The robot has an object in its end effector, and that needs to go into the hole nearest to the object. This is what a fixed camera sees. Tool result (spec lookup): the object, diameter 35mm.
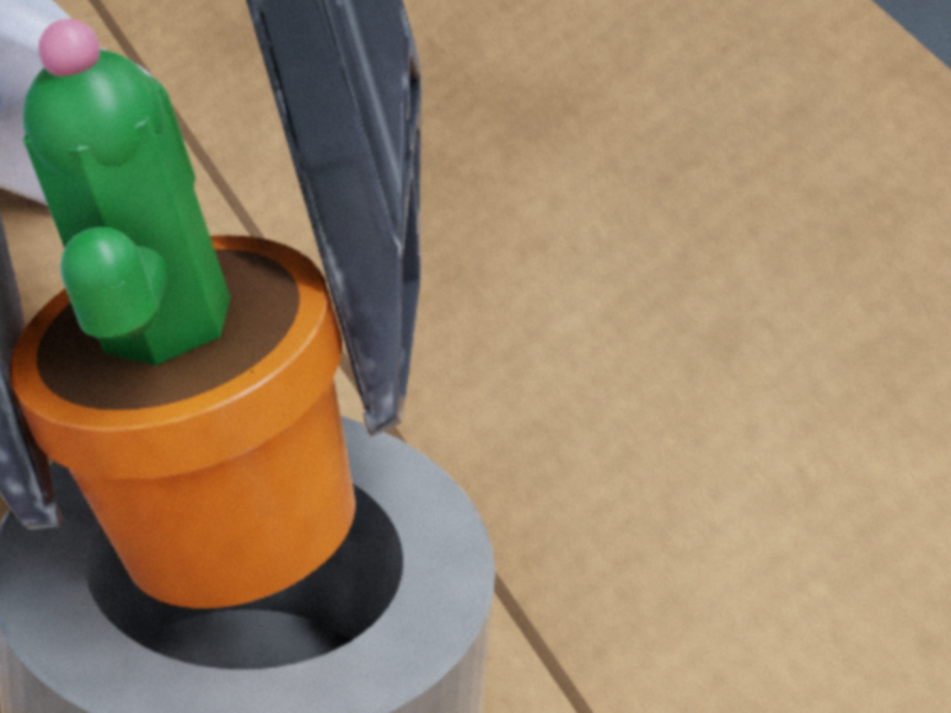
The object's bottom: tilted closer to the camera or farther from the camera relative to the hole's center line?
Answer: closer
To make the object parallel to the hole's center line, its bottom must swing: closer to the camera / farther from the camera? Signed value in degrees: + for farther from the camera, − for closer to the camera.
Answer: 3.3
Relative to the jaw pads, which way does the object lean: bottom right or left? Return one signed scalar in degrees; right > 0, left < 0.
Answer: -0.7
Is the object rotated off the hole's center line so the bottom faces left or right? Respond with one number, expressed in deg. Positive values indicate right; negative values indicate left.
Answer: 15.4
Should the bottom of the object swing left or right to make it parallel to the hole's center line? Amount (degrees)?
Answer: 15.4° left
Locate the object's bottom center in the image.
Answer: (240, 529)
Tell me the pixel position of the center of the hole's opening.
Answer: (245, 557)
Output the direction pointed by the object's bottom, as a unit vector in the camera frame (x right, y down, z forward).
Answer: [0.18, 0.77, 0.61]
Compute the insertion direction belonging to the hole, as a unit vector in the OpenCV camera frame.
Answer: [-0.10, 0.77, 0.63]
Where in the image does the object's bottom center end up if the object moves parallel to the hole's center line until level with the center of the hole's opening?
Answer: (240, 556)
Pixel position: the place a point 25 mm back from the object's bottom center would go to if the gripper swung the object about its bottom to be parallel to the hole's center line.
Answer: (240, 357)
